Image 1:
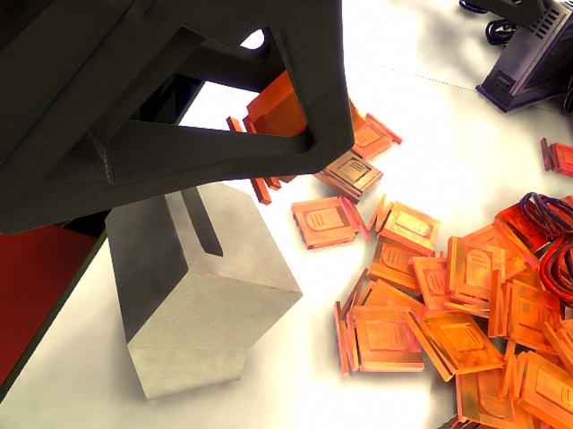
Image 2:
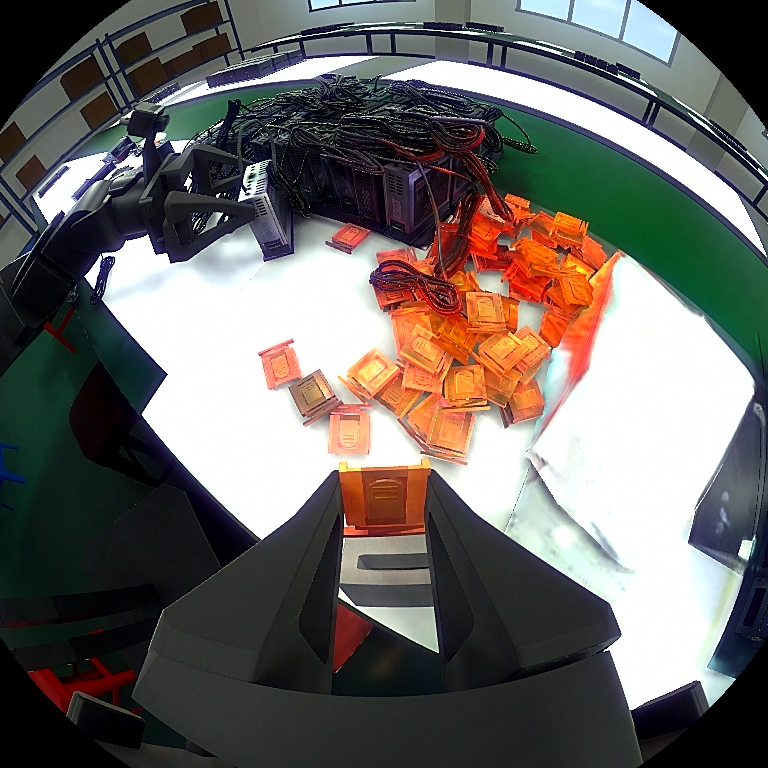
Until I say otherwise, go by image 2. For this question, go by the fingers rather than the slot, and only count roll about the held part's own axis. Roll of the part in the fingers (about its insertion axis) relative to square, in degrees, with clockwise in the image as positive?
-2°
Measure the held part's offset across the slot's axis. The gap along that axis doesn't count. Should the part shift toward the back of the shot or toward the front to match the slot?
Toward the front
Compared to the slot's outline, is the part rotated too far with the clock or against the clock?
against
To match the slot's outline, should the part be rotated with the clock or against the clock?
with
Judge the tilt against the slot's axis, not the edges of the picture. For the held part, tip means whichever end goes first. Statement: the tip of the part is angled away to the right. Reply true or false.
false
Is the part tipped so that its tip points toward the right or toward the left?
Its tip points toward the left.
